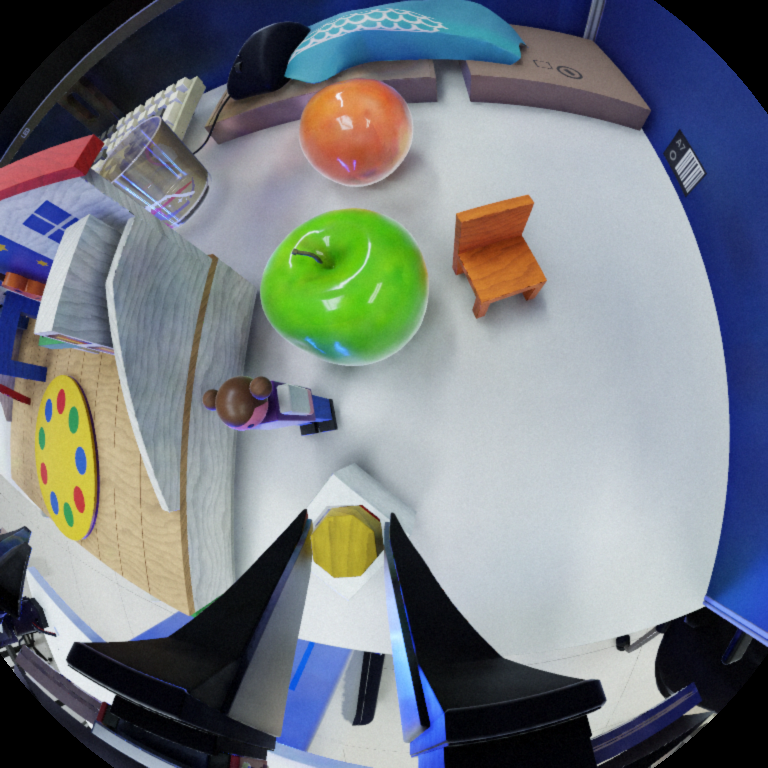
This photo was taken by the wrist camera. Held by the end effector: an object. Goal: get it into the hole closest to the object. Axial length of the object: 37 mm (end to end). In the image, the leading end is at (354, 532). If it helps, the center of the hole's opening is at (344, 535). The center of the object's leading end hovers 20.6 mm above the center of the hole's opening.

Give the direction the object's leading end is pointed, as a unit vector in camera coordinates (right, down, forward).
[-0.01, 0.33, 0.94]

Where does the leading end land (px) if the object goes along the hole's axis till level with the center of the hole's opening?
(365, 517)

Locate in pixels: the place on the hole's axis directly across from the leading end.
(330, 551)

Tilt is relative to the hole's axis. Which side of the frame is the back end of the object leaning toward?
Right

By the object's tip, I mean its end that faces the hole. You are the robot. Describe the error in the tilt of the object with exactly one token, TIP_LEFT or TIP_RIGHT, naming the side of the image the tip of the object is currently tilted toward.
TIP_LEFT

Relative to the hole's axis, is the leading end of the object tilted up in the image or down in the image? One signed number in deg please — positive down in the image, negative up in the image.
12.0

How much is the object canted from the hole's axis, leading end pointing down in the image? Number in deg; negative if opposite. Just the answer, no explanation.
12.0

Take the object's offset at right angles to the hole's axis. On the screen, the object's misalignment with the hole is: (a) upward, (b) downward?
(a) upward

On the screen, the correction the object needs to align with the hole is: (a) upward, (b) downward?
(b) downward
